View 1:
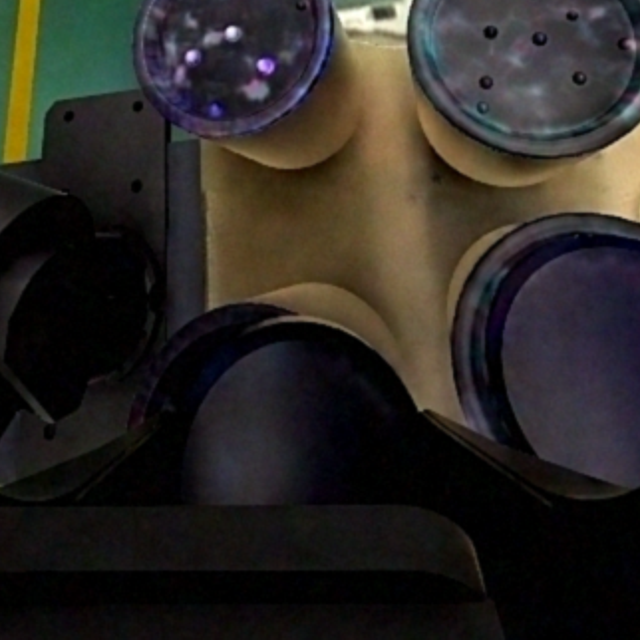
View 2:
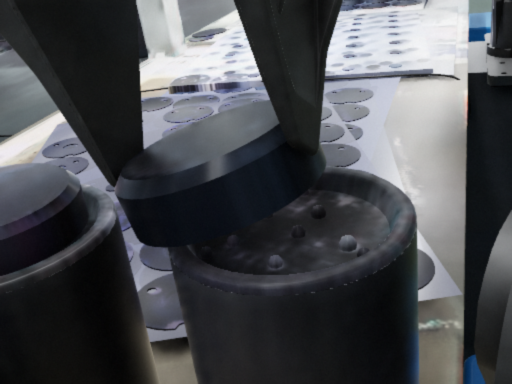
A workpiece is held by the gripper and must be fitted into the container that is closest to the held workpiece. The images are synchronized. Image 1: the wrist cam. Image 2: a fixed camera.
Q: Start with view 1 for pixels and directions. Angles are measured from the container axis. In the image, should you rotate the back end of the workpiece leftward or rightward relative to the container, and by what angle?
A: Leftward, 14.2°
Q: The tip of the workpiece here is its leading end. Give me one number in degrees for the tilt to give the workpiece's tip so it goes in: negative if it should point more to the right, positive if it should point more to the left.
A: -14.2°
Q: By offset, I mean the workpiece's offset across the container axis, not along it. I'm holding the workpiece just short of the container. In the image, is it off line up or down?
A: up
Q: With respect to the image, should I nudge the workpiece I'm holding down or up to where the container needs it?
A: down
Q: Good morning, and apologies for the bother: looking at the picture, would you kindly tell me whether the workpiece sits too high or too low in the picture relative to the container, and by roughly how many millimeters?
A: Too high, by 5 mm
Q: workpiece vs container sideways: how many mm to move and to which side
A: 15 mm, left
